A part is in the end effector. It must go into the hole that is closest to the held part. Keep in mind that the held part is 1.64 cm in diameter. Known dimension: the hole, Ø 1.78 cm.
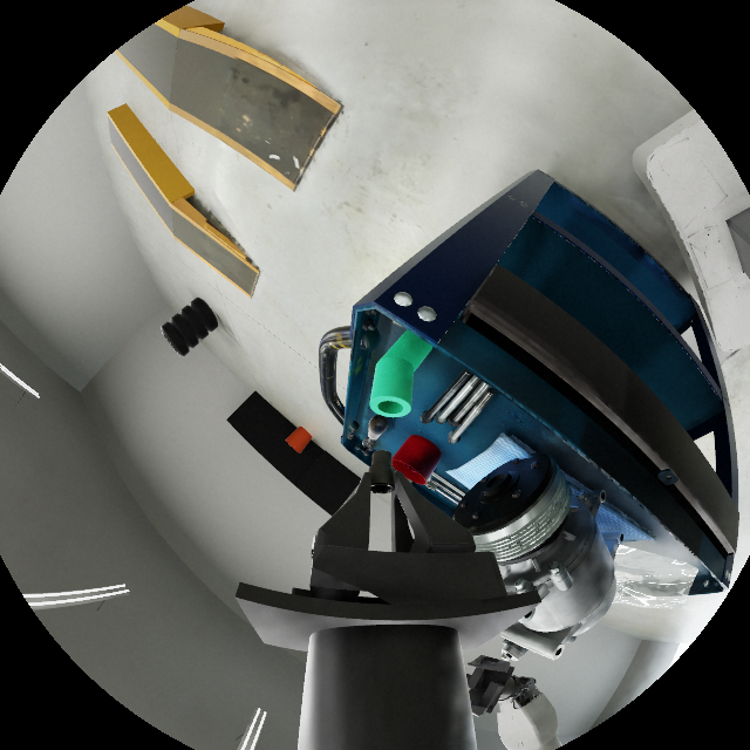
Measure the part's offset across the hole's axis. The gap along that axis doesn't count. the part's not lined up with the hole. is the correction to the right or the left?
to the right

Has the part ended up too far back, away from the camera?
Yes

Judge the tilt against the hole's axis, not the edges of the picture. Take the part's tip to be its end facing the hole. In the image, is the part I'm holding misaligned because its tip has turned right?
No

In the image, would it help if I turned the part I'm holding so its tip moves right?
Yes

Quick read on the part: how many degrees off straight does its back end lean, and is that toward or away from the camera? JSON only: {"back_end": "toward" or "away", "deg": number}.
{"back_end": "toward", "deg": 12.0}

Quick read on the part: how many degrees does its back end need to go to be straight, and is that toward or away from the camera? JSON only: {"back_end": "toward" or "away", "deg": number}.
{"back_end": "away", "deg": 12.0}

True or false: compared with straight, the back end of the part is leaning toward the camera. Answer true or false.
true
